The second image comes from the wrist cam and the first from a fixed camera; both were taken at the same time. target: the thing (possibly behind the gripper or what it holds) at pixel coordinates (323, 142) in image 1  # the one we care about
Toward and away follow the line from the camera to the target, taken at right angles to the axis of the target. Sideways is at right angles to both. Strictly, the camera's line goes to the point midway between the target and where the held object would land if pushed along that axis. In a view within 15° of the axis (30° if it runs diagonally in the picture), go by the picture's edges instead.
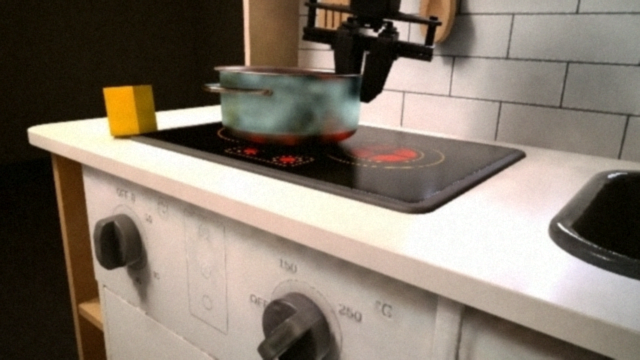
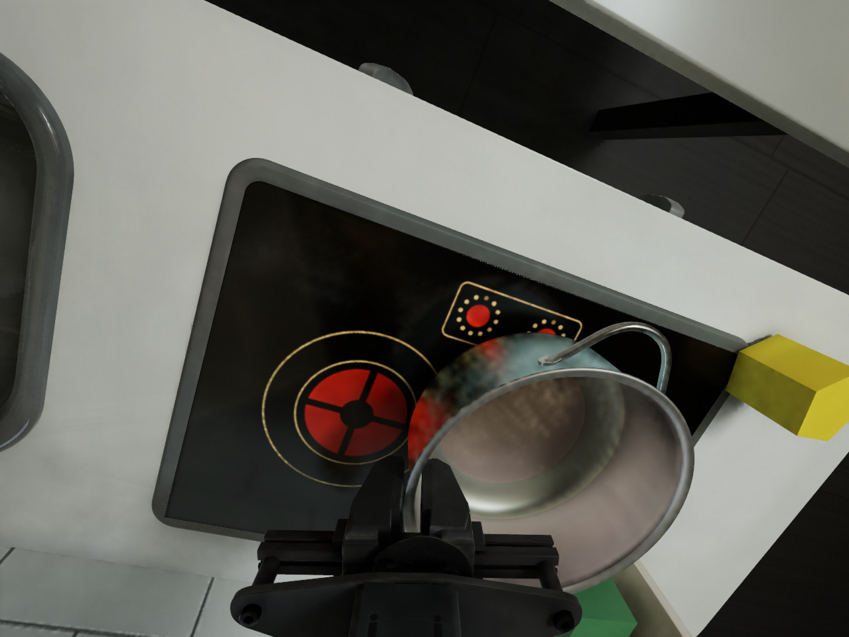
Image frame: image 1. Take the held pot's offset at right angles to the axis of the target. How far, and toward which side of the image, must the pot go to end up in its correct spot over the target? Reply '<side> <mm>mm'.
right 27mm
